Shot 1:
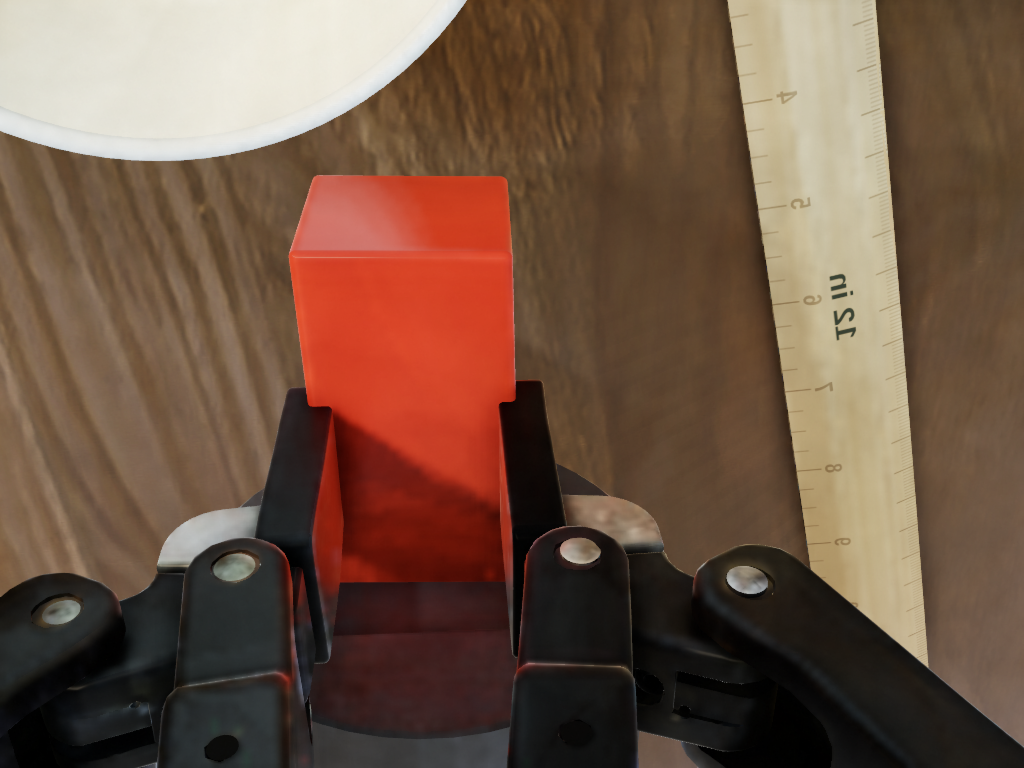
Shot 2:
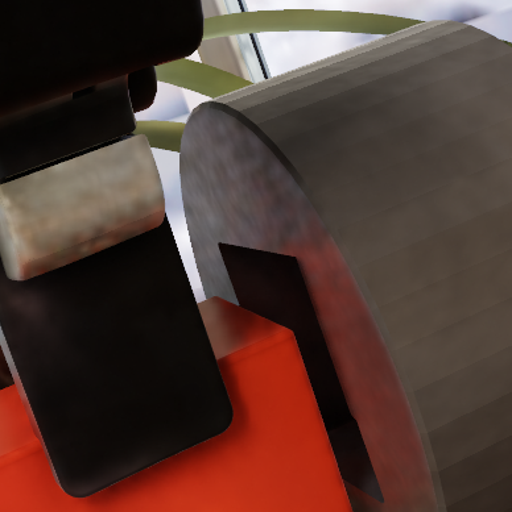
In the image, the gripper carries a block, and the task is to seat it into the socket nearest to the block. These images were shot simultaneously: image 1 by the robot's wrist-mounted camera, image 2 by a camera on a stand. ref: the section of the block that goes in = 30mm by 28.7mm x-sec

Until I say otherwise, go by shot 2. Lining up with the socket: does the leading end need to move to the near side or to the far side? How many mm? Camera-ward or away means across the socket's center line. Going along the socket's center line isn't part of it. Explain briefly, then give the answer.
Shot 2: leading end at (285, 405), socket at (294, 363)
Shot 1: leading end at (428, 527), socket at (429, 561)
Let g be the gap along the axis, d the offset away from shot 2's camera, and s the offset downward in shot 2
s ≈ 4.8 mm
In shot 2 it looks 3.5 mm out along the axis: 0.96 g + 0.27 d = 3.5
In shot 1 it looks -0.2 mm across the axis (right is positive): 0.95 d - 0.31 s = -0.2
Solving: g = 3.3 mm, d = 1.4 mm
Answer: 1.4 mm to the near side
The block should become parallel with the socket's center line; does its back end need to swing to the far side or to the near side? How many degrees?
1° to the far side
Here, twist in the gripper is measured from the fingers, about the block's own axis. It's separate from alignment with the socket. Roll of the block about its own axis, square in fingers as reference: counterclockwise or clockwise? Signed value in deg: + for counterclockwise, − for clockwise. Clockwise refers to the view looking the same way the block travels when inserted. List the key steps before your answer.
Across its leading end, its midline runs from (252, 309) to (316, 499)
Square in the fingers, that would run from (251, 308) to (318, 500)
So it's rolled about 2° clockwise
Answer: -2
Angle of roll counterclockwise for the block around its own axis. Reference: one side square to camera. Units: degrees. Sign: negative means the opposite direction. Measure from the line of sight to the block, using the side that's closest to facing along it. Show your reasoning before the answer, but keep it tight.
Across its leading end, its midline runs from (252, 309) to (316, 499)
Square to the camera, that would run from (242, 309) to (329, 504)
So it's rolled about 21° clockwise
Answer: -21
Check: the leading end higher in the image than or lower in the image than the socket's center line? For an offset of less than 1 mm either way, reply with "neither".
lower
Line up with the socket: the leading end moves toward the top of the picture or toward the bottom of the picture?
up
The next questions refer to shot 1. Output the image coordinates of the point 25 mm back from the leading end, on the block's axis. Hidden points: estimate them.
(424, 400)
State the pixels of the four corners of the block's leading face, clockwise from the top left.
(347, 477), (514, 477), (519, 584), (329, 585)
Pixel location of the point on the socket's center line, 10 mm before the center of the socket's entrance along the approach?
(429, 513)
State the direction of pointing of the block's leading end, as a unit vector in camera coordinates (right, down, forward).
[-0.02, 0.86, 0.52]
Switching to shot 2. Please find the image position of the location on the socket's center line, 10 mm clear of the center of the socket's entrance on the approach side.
(228, 392)
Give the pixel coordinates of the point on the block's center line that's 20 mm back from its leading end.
(150, 467)
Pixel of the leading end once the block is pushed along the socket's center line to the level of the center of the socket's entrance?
(306, 396)
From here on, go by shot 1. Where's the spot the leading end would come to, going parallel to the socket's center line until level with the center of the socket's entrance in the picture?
(428, 543)
